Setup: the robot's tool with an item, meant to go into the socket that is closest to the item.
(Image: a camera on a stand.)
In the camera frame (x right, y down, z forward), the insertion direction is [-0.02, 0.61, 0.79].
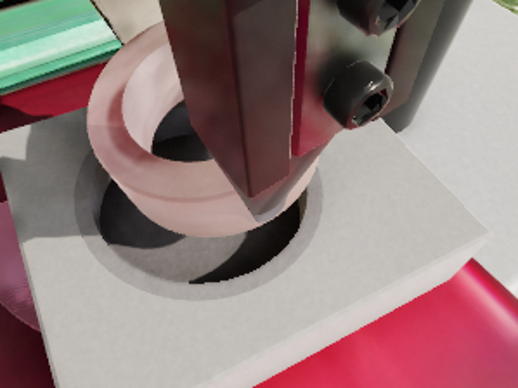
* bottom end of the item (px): (217, 141)
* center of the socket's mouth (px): (199, 181)
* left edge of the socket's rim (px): (91, 182)
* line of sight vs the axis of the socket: 36°
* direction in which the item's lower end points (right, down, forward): [0.17, 0.47, 0.86]
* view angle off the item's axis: 34°
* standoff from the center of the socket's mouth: 6.8 mm
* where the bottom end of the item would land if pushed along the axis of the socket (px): (216, 162)
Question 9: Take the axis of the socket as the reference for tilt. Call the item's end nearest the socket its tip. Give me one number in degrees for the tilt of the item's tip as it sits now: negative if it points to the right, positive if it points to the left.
-11°
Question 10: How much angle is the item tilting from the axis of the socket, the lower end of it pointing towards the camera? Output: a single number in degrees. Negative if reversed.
-9
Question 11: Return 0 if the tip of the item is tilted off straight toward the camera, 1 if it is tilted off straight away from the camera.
1
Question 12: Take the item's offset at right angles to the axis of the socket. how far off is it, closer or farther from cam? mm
farther, 5.2 mm
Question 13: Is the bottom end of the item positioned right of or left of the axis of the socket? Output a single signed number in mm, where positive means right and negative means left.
3.7
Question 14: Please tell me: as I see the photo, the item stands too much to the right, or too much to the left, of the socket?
Too much to the right
